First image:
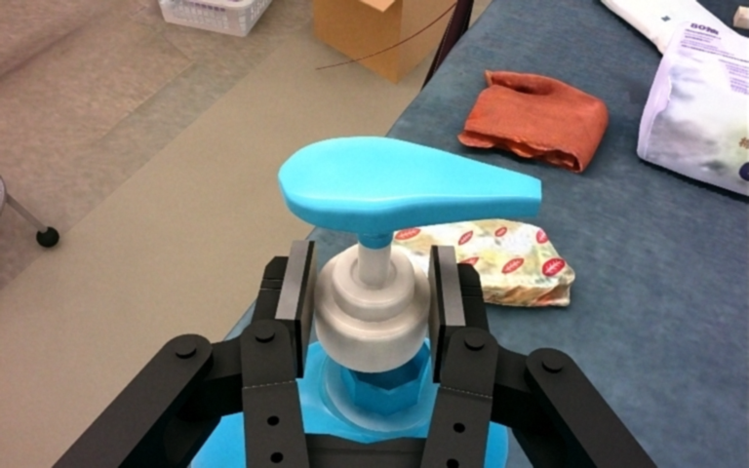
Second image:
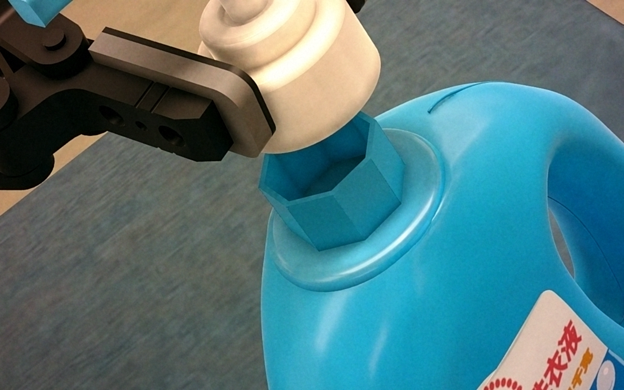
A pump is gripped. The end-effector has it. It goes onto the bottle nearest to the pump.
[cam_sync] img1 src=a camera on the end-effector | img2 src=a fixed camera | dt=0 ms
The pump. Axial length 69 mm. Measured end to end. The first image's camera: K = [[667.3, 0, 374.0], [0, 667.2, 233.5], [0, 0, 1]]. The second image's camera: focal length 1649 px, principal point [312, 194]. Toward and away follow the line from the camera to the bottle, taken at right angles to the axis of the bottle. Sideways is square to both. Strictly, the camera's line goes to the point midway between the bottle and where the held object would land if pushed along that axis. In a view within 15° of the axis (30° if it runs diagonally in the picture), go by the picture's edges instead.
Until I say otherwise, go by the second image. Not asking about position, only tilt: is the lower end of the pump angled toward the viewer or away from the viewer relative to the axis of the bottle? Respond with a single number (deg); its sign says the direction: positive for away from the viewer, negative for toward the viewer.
-1
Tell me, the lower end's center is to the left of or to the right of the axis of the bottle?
Right
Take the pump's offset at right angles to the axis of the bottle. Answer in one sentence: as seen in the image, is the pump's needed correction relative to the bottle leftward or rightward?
Its needed correction is leftward.
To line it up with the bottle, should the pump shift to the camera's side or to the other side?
the camera's side
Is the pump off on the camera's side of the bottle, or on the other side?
the other side
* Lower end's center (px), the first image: [371, 322]
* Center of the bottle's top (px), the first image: [386, 353]
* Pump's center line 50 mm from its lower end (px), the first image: [375, 218]
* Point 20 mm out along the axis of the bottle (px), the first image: [389, 320]
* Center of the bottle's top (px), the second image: [316, 153]
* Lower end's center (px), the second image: [306, 91]
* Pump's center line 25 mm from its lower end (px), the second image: [251, 9]
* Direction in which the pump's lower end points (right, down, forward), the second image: [0.45, 0.64, 0.63]
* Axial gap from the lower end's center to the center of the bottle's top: 14.8 mm
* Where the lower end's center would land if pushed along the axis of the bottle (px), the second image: [336, 135]
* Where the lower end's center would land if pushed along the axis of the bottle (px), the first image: [369, 347]
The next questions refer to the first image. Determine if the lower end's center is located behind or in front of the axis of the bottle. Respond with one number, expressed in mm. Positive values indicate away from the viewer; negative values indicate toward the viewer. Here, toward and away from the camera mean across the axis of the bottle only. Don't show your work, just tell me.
1.9
